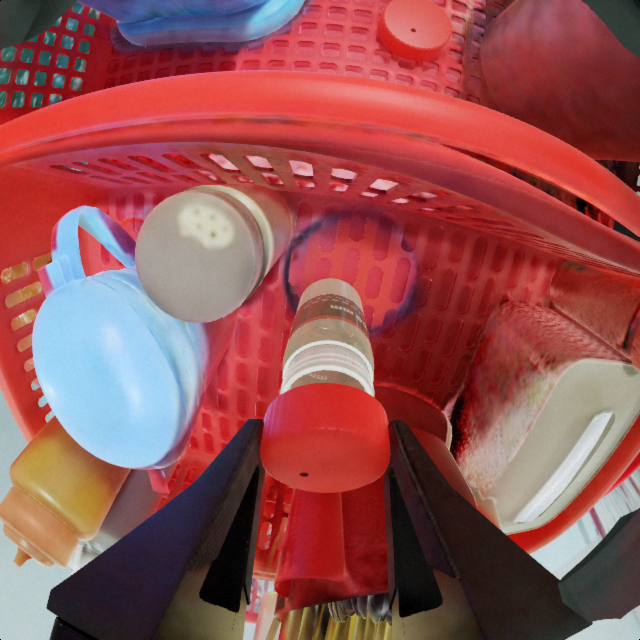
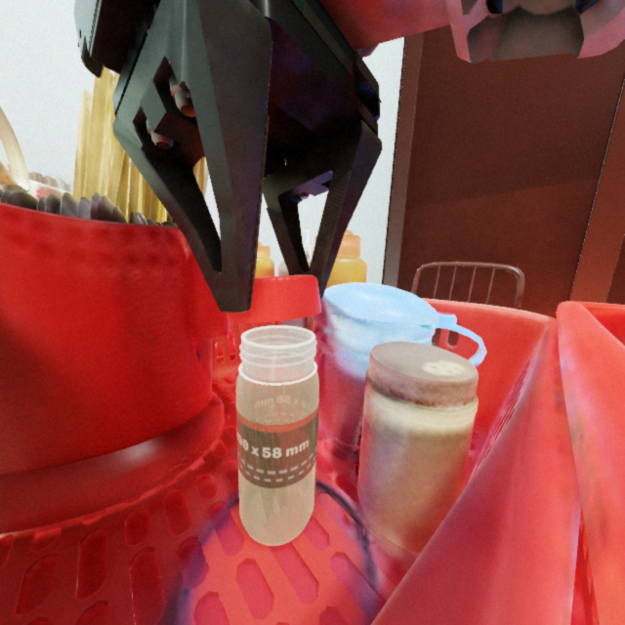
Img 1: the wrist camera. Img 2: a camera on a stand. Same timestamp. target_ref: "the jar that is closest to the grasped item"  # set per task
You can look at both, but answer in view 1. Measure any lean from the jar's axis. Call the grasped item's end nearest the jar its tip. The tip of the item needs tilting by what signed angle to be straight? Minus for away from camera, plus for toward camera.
-8.6°

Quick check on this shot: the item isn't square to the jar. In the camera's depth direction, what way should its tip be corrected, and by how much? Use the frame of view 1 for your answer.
Away from the camera, 8.6°

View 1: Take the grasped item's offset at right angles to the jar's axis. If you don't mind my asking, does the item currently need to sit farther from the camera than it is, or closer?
closer

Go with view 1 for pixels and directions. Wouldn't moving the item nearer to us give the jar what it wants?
Yes

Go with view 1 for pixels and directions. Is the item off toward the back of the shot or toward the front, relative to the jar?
Toward the back
